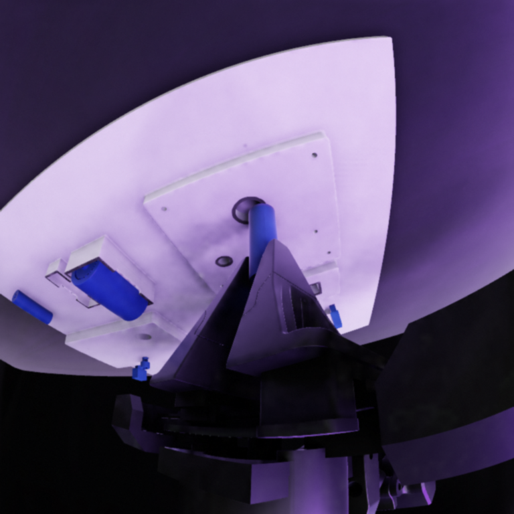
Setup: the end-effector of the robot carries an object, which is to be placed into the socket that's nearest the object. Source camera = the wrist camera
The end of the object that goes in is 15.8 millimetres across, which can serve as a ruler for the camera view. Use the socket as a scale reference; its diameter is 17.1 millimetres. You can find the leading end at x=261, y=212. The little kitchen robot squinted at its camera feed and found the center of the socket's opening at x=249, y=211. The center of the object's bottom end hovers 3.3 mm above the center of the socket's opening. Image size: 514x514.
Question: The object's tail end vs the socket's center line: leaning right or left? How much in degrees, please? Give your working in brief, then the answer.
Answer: Leading end at x=261, y=212
20 mm back along its center line: x=263, y=237
If it were straight, that would be at x=268, y=236
The difference has a component of 4.8 px left
At about 1.83 px/mm, that's 4.8 / 1.83 = 2.6 mm
Its tail end leans asin(2.6 / 20) = 7° that way, so its leading end points right
Final answer: 7 degrees left
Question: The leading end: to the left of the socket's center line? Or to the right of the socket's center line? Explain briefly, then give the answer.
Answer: Leading end at x=261, y=212, socket at x=249, y=211
Gap along the axis ≈ 3.3 mm
Pushed straight in, it lands at x=260, y=209
Its miss has a component of 11.3 px right
Scale that way ≈ 1.65 px/mm
Offset = 11.3 / 1.65 = 6.8 mm
Final answer: Right
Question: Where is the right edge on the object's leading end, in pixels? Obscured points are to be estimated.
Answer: x=274, y=211
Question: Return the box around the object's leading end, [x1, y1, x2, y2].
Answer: [248, 202, 275, 222]
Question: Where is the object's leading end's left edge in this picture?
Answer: x=248, y=214
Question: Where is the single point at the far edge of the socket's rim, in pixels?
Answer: x=252, y=221
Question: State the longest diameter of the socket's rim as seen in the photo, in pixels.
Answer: 28
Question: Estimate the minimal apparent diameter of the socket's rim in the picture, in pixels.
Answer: 21
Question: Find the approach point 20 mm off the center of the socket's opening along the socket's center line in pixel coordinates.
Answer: x=254, y=234
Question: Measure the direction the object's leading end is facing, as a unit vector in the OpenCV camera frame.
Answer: [-0.03, -0.78, 0.63]
